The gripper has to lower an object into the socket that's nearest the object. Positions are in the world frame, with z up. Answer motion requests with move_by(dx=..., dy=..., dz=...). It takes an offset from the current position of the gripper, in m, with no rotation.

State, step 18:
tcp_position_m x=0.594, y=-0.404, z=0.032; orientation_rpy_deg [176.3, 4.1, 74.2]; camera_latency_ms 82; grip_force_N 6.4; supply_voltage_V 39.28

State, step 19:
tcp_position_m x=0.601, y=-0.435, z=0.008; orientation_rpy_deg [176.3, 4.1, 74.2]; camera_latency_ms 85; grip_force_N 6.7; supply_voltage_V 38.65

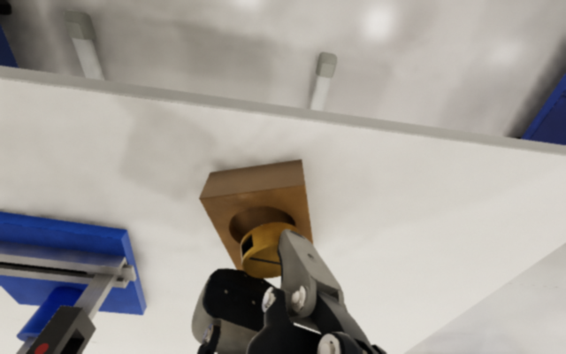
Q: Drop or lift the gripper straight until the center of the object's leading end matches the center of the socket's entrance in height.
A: move_by(dx=0.000, dy=0.000, dz=-0.006)

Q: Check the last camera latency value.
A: 85 ms

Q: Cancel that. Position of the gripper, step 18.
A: x=0.594, y=-0.404, z=0.032
